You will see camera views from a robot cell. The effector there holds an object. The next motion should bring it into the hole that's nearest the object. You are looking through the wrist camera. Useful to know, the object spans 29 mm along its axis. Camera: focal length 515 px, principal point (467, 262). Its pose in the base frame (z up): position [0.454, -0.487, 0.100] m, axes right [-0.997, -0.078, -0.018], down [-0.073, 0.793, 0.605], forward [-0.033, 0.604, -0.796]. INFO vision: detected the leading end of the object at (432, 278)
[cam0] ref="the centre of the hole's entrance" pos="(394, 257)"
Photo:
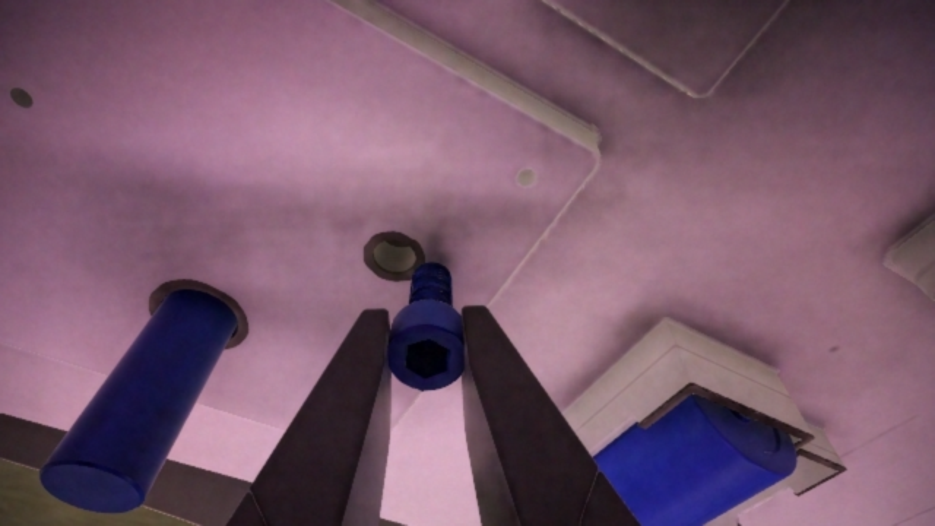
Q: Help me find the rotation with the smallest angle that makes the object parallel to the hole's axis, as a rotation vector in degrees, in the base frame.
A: [-13, 1, 0]
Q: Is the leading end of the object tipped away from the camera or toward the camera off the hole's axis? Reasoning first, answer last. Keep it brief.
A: If it were straight, the object would be seen about 39° from end-on
It's seen about 26° from end-on
Its rear end leans 39 - 26 = 13° toward the camera, so its leading end points away from the camera
Answer: Away
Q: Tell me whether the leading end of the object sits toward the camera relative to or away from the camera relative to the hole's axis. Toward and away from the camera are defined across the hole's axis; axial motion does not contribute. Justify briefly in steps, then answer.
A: Leading end at (432, 278), hole at (394, 257)
Gap along the axis ≈ 1.8 mm
Pushed straight in, it lands at (432, 273)
Its miss has a component of 9.4 px away from the camera
Scale that way ≈ 3.78 px/mm
Offset = 9.4 / 3.78 = 2.5 mm
Answer: Away
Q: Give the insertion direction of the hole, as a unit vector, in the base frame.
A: [0.00, 0.00, -1.00]
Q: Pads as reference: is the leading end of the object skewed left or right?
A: Right
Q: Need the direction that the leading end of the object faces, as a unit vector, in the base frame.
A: [0.02, 0.22, -0.97]
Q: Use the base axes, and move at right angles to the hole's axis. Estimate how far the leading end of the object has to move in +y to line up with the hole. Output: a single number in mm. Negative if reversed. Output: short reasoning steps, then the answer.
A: Move right ≈ -8.4 mm, along [-0.99, 0.11, 0.00]
Move away from the camera ≈ -2.5 mm, along [0.11, 0.99, 0.00]
y: -8.4 × 0.11 + -2.5 × 0.99 = -3.4 mm
Answer: -3.4
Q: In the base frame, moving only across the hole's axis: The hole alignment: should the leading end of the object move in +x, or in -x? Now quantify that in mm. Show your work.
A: Move right ≈ -8.4 mm, along [-0.99, 0.11, 0.00]
Move away from the camera ≈ -2.5 mm, along [0.11, 0.99, 0.00]
x: -8.4 × -0.99 + -2.5 × 0.11 = 8.0 mm
Answer: +x, 8.0 mm
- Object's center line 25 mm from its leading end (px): (425, 346)
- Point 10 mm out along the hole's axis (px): (387, 289)
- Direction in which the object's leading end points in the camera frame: [-0.02, -0.42, 0.91]
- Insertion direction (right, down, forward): [0.02, -0.60, 0.80]
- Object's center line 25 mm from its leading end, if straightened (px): (421, 372)
